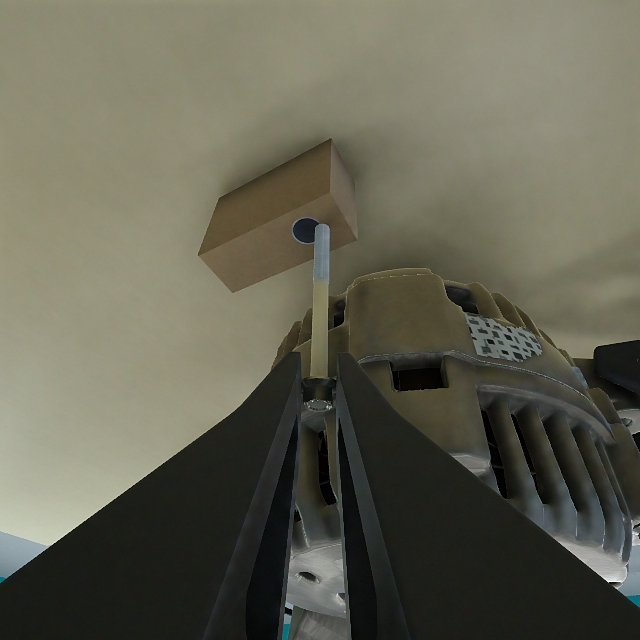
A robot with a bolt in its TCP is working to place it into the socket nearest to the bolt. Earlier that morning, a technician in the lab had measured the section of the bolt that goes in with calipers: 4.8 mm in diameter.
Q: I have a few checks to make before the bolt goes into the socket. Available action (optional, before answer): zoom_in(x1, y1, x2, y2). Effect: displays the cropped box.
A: zoom_in(250, 190, 360, 300)
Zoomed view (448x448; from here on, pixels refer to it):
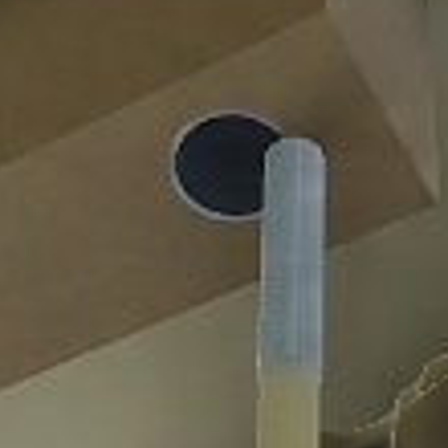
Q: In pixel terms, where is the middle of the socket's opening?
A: (234, 166)
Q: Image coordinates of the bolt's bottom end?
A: (294, 154)
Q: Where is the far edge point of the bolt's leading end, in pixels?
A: (292, 177)
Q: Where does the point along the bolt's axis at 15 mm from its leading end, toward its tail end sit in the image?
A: (291, 286)
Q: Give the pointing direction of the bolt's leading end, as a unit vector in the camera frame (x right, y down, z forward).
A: [0.02, -0.79, 0.61]
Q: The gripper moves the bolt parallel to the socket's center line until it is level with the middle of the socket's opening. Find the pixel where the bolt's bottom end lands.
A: (294, 145)
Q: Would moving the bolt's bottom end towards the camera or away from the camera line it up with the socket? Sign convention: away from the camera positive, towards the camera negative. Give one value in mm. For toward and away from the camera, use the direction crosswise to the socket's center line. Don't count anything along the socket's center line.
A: 2.5
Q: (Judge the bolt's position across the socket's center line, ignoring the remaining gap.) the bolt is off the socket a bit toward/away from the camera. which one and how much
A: toward, 2.5 mm
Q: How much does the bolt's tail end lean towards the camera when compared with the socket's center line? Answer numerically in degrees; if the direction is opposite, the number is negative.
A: -7
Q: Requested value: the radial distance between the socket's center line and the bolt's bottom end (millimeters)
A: 5.4
